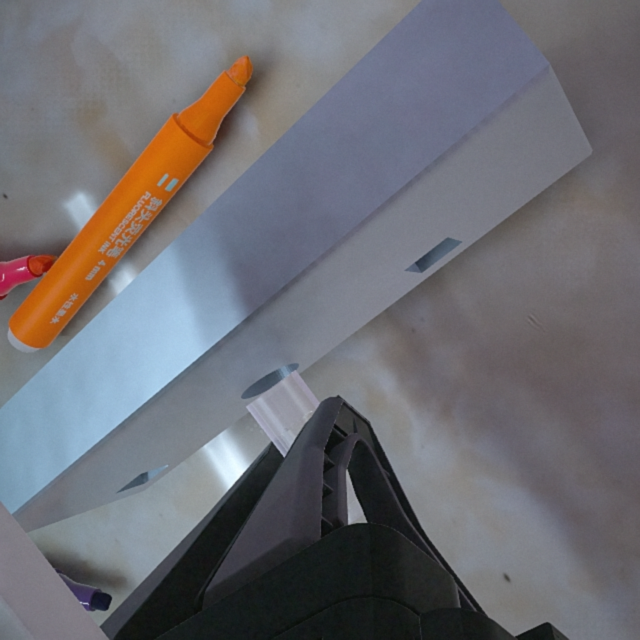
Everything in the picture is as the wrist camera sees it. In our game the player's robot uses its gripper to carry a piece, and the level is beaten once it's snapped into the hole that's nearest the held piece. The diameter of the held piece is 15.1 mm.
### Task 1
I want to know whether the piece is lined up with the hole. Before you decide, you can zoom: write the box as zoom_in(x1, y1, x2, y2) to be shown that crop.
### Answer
zoom_in(190, 310, 490, 610)
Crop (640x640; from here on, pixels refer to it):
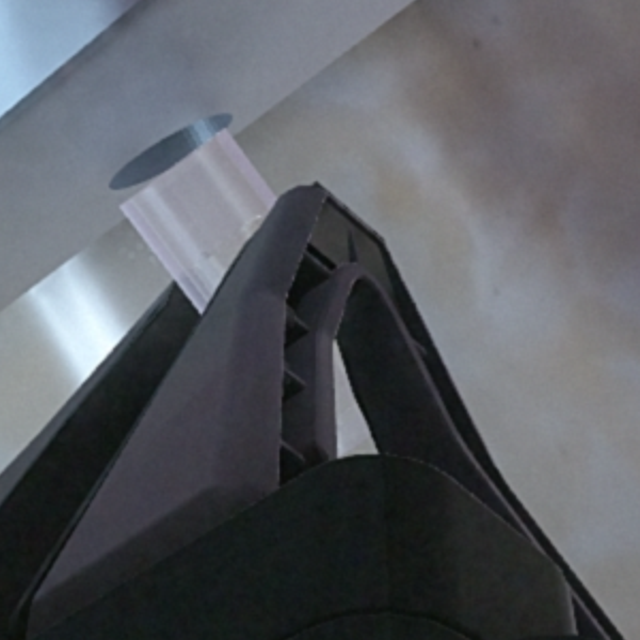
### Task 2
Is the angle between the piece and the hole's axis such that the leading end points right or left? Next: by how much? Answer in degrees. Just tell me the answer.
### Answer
left, 6°
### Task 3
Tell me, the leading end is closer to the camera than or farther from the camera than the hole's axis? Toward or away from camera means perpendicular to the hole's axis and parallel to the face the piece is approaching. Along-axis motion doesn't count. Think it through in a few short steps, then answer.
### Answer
Leading end at (172, 166), hole at (171, 152)
Gap along the axis ≈ 2.4 mm
Pushed straight in, it lands at (162, 149)
Its miss has a component of 6.9 px closer to the camera
Scale that way ≈ 1.8 px/mm
Offset = 6.9 / 1.8 = 3.8 mm
Answer: closer
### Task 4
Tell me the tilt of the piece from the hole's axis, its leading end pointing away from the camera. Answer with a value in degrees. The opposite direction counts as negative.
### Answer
-12
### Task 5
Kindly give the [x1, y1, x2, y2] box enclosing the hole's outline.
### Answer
[108, 113, 232, 189]
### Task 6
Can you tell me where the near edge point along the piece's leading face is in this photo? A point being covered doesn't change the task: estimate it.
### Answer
(173, 166)
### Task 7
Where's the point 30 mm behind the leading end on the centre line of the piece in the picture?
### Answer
(327, 377)
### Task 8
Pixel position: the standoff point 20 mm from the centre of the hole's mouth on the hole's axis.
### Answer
(256, 299)
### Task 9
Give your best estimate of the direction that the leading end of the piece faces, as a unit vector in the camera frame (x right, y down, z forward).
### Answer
[-0.60, -0.80, 0.03]
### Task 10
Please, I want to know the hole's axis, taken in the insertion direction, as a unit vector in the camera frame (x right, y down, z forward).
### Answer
[-0.51, -0.82, 0.25]
